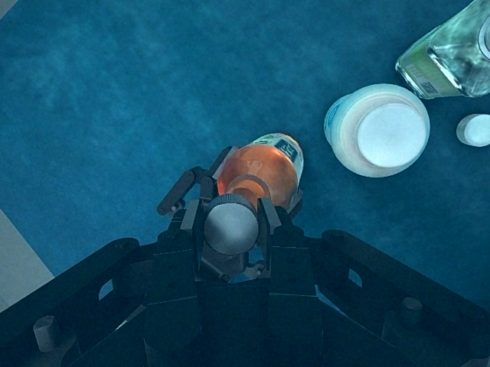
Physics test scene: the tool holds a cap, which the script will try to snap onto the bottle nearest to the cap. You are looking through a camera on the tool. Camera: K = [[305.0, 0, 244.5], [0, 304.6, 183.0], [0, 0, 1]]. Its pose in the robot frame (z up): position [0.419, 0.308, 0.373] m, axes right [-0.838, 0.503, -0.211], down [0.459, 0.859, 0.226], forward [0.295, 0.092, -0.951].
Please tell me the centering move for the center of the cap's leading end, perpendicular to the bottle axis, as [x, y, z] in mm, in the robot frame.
[0.1, 0.0, 0.0]
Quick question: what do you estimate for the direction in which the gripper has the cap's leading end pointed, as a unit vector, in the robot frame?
[0.25, -0.10, -0.96]
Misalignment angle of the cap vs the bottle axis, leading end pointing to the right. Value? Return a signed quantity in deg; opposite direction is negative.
-15.4
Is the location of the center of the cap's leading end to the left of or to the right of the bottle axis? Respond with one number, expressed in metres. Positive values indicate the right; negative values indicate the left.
0.000
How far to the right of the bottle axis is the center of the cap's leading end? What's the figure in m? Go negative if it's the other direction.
0.000
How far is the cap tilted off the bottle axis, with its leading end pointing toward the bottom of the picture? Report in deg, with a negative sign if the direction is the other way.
2.6
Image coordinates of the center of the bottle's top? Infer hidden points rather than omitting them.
(242, 204)
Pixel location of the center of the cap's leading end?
(230, 219)
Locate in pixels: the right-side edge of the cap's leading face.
(257, 218)
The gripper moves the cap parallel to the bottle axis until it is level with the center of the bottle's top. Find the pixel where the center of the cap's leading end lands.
(242, 204)
